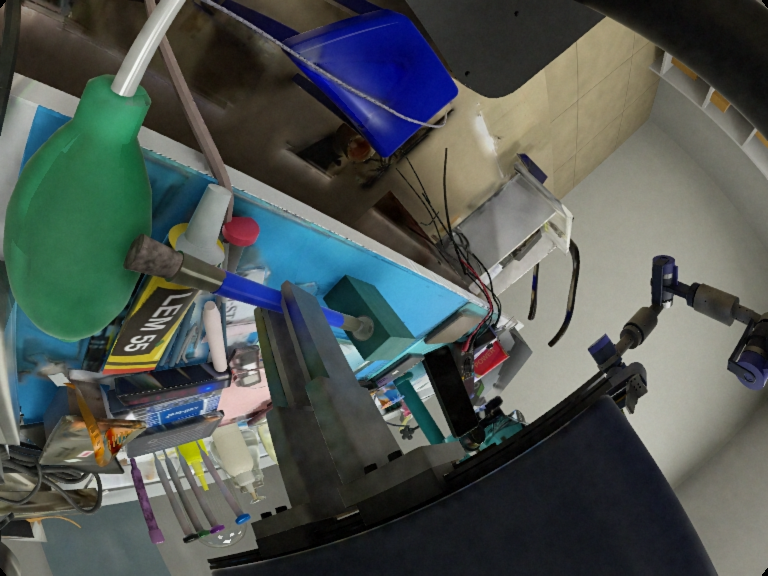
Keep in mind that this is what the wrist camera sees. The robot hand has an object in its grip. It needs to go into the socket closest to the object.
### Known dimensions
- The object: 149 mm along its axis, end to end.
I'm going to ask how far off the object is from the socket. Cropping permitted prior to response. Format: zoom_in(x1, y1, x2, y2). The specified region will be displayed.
zoom_in(310, 280, 410, 380)
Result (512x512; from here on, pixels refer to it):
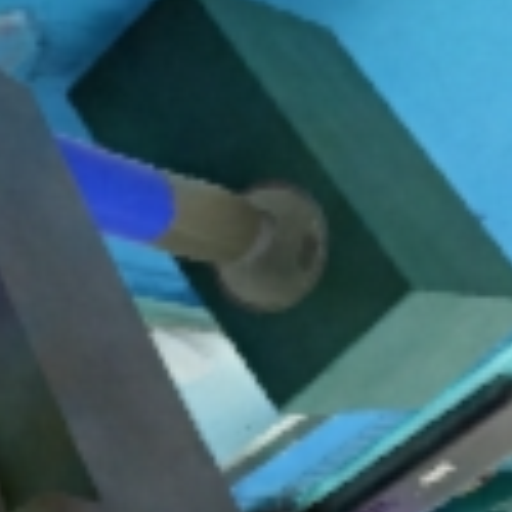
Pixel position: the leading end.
x=247, y=235
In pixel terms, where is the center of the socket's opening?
x=267, y=246
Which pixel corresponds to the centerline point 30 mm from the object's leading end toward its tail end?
x=128, y=200
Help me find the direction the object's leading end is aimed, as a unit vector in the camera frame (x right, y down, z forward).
[0.36, 0.23, 0.90]
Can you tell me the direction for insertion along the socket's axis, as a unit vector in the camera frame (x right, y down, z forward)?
[0.45, 0.18, 0.88]
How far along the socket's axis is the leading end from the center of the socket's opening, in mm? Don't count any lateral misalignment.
1.8 mm
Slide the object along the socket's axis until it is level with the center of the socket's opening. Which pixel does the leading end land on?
x=254, y=237
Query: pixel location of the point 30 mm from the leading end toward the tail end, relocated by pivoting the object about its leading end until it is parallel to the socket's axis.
x=105, y=214
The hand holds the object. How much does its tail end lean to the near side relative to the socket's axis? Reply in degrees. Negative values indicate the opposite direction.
5.0
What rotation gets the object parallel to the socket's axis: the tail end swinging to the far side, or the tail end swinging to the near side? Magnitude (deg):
Far side, 5.0°
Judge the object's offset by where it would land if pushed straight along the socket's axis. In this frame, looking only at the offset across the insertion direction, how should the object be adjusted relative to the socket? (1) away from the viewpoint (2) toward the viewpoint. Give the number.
2
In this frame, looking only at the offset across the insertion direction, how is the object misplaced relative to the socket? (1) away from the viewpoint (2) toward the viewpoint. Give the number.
1
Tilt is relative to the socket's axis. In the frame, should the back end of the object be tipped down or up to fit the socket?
down
